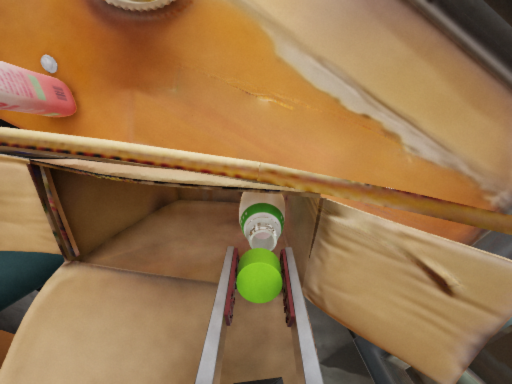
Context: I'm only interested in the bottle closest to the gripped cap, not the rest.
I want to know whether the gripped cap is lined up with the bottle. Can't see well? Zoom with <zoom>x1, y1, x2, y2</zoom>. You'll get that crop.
<zoom>200, 200, 310, 310</zoom>
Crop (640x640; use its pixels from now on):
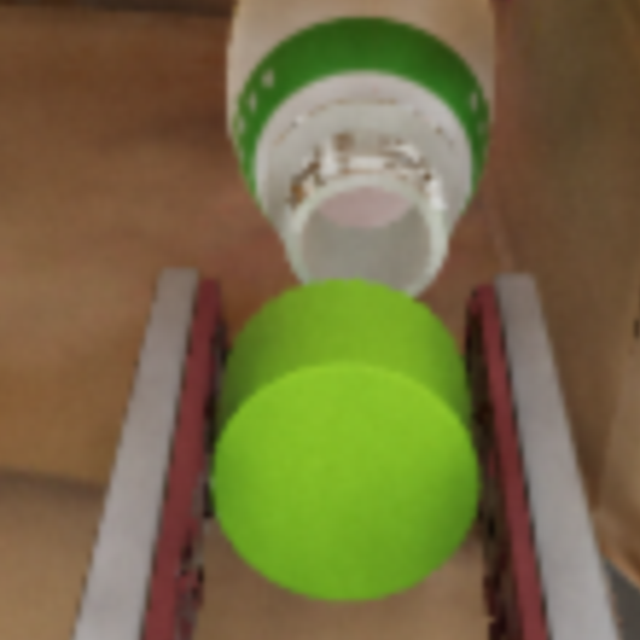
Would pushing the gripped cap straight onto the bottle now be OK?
No. Swing the gripped cap's tail end 8° away from the camera, pivoting on its leading end. Shift the gripped cap 3.4 mm right and 3.1 mm towards the camera. Then slide it straight on.
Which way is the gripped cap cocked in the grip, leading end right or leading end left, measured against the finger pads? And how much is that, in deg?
0°
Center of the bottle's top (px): [366, 244]
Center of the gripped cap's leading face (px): [344, 391]
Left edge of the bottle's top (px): [285, 245]
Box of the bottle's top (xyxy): [287, 174, 445, 310]
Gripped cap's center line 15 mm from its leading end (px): [345, 478]
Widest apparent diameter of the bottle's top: 160 px
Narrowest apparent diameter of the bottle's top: 135 px
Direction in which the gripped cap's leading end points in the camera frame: [0.02, -0.17, 0.99]
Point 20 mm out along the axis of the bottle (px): [369, 335]
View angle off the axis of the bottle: 35°
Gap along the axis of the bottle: 26.4 mm
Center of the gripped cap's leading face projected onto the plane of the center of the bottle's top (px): [344, 262]
